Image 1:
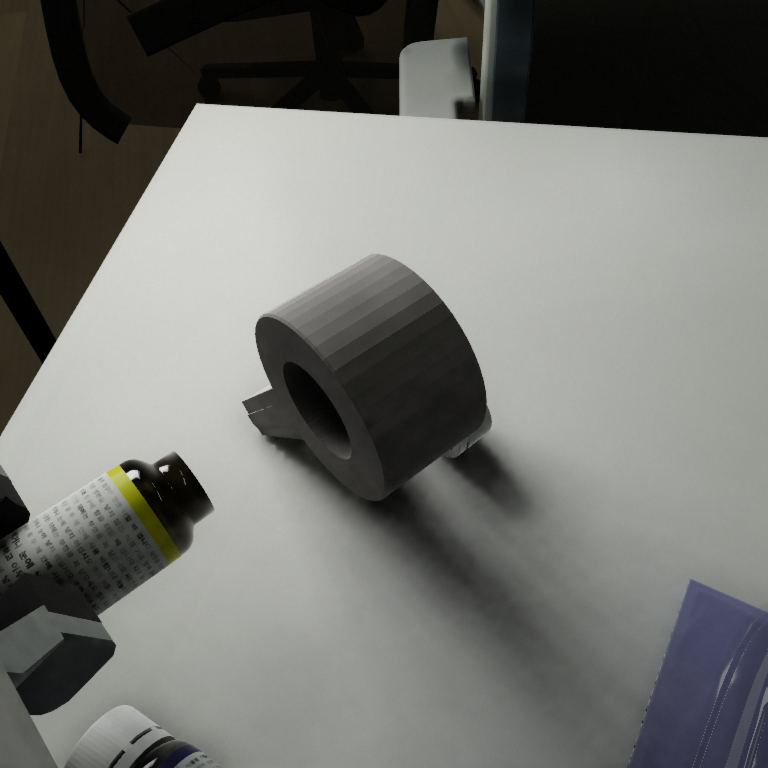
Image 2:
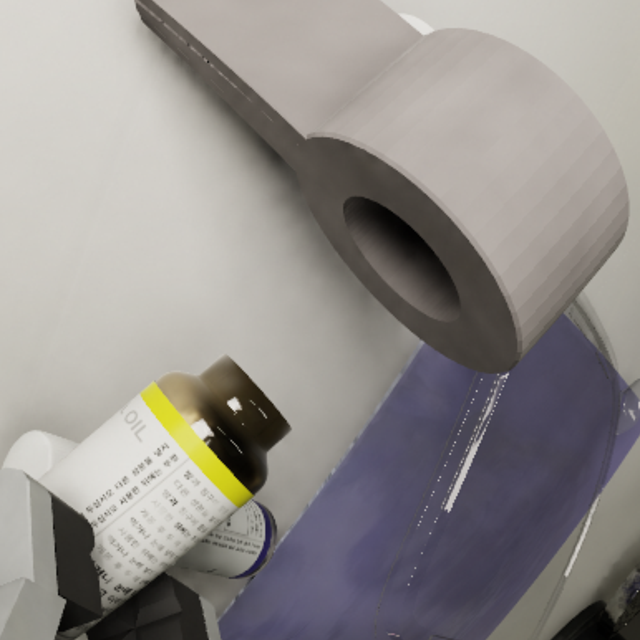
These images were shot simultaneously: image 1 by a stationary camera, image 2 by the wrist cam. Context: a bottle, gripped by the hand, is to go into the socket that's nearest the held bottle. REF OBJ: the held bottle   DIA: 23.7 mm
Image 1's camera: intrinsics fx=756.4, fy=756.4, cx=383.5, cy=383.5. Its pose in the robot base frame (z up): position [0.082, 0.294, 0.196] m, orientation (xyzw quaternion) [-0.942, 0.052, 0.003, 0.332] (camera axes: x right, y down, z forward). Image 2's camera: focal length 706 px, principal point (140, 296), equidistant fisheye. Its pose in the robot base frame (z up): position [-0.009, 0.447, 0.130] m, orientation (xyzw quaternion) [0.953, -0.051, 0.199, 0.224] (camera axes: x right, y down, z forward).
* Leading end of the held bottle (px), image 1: (193, 481)
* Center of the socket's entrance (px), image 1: (316, 411)
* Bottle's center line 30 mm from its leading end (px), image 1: (67, 565)
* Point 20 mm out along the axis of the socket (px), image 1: (244, 457)
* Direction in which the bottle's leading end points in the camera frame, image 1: [0.76, -0.53, 0.37]
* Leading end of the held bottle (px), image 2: (257, 391)
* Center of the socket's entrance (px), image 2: (400, 260)
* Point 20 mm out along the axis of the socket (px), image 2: (313, 341)
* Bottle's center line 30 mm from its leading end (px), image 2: (111, 516)
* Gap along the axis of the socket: 32.2 mm
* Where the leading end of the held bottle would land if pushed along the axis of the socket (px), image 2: (403, 257)
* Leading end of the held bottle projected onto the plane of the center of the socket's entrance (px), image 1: (312, 404)
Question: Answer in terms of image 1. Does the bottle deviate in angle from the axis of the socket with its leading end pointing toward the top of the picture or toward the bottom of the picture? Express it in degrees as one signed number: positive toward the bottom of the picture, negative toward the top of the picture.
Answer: -1
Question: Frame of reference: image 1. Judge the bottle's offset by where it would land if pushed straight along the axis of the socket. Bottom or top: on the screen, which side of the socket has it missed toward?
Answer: top
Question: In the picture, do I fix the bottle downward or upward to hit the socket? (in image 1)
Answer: Fix it downward in the picture.
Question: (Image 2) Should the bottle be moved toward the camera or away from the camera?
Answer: away from the camera
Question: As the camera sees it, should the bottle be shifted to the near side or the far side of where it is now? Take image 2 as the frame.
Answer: the far side
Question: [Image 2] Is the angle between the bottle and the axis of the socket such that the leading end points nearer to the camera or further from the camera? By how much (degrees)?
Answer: Nearer, 1°
